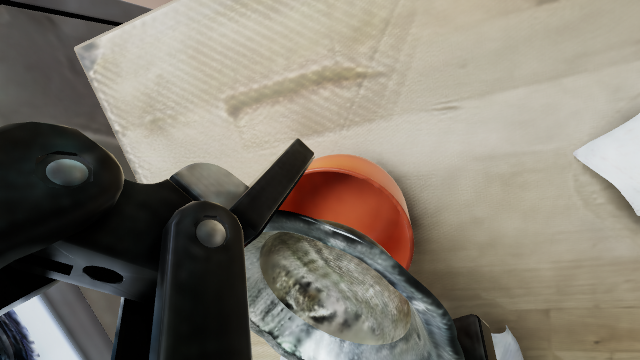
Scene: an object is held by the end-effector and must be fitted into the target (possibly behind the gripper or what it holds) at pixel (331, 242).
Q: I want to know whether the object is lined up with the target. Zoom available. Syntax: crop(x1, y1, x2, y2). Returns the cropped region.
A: crop(200, 60, 500, 360)
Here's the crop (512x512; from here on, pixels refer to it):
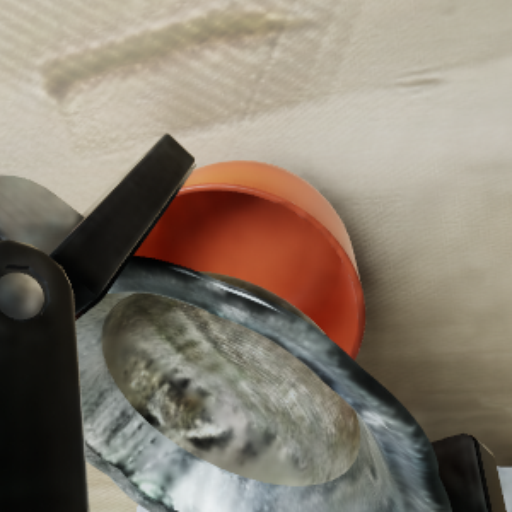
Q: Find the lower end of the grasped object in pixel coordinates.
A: (242, 340)
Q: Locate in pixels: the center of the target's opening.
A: (224, 312)
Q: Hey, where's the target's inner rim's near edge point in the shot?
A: (259, 196)
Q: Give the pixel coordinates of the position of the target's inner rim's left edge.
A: (106, 271)
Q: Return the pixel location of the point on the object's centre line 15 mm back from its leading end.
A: (219, 389)
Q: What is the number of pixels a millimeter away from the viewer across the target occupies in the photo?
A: 3.0
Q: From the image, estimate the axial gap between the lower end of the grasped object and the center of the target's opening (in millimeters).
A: 13.5 mm
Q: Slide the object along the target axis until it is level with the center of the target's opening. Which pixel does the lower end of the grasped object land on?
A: (250, 310)
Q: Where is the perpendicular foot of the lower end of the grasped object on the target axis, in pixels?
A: (213, 341)
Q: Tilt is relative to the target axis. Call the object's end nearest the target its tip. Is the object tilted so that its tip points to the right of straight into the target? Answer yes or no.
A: yes
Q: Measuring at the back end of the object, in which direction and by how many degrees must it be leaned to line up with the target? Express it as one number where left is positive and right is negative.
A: -8°
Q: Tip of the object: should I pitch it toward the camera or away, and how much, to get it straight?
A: Away, 15°
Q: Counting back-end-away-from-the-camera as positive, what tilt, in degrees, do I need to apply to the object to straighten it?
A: -15 degrees
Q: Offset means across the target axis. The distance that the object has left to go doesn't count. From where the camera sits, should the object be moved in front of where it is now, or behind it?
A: behind
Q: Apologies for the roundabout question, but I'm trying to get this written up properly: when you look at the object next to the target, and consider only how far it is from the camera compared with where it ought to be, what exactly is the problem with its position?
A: It's too close to the camera
